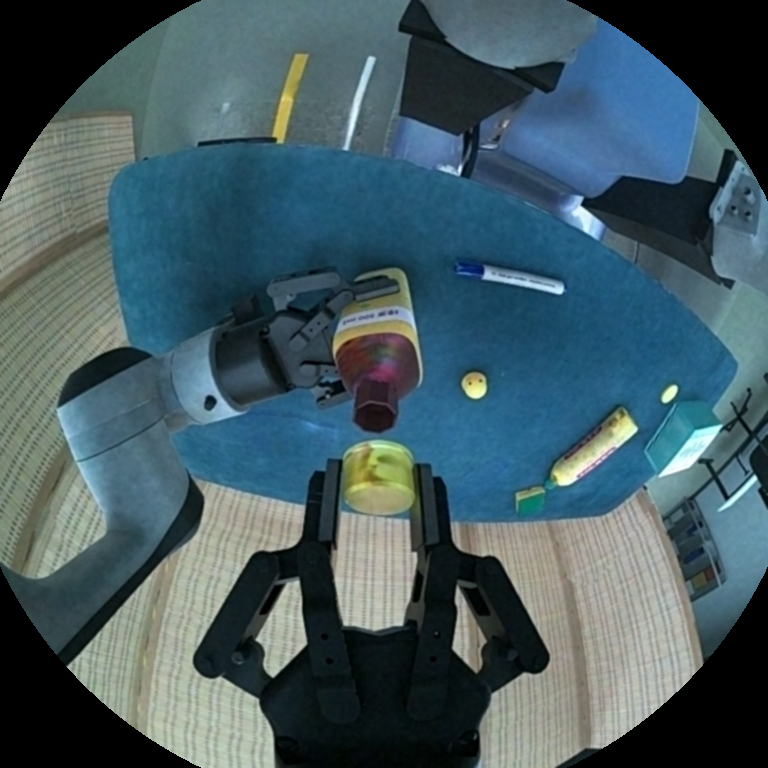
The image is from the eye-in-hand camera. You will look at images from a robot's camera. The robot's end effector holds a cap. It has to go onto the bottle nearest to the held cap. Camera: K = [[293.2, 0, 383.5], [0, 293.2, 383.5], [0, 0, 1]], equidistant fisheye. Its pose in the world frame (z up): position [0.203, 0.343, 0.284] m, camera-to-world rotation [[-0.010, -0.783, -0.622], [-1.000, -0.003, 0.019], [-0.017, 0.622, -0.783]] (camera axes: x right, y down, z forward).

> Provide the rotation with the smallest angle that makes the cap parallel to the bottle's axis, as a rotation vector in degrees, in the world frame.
[-2, 2, 0]
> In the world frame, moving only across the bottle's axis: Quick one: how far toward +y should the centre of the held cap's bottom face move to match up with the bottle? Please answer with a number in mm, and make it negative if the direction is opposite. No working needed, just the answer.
3.1
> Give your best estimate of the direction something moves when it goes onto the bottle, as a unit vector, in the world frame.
[0.00, 0.00, -1.00]
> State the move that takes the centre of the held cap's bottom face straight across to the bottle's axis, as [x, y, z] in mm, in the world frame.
[-6.2, 3.1, 0.0]
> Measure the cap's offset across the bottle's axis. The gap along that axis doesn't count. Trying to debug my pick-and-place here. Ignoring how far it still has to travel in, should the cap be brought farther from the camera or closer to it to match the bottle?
Farther
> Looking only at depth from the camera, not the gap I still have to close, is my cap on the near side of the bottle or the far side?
It's on the near side.
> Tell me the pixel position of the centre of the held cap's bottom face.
[378, 460]
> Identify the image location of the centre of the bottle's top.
[374, 418]
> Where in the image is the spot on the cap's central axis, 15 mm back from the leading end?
[378, 487]
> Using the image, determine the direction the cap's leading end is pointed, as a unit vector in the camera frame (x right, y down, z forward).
[-0.02, -0.64, 0.76]
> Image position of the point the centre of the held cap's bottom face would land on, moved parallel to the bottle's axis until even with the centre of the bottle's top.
[379, 410]
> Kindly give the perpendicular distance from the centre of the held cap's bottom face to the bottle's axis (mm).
7.0
